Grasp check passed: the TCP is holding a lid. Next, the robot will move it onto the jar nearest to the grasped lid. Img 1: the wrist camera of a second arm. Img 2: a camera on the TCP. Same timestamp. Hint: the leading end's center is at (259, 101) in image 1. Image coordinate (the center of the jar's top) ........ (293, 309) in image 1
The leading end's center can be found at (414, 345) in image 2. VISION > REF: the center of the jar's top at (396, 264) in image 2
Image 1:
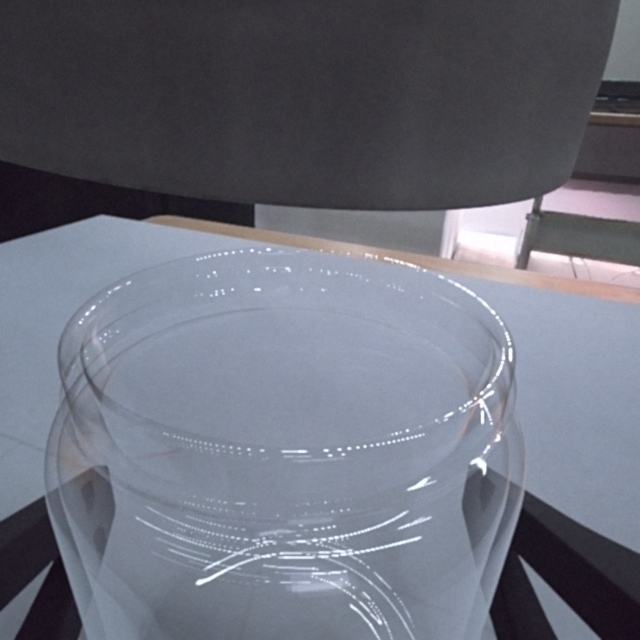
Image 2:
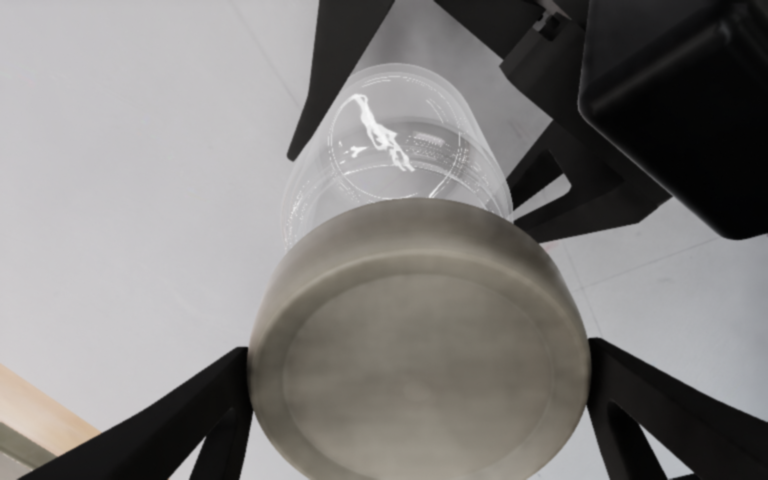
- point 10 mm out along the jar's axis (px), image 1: (294, 253)
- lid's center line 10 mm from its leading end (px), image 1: (264, 19)
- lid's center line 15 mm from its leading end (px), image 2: (416, 384)
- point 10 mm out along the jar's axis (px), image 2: (397, 283)
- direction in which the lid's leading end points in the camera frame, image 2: [0.02, -0.42, 0.91]
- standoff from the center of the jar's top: 0.0323 m
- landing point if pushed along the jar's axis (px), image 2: (410, 272)
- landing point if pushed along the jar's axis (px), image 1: (262, 309)
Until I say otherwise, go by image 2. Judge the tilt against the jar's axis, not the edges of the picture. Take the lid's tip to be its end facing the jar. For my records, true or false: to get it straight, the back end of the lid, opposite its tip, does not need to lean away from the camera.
False
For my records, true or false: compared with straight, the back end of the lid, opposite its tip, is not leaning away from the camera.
True
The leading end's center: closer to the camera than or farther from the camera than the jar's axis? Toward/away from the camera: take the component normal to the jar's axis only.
farther
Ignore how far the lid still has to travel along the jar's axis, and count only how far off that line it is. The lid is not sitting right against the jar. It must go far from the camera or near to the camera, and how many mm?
Near to the camera, by 3.3 mm.
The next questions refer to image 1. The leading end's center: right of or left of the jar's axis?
left
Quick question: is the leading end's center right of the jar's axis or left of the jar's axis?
left
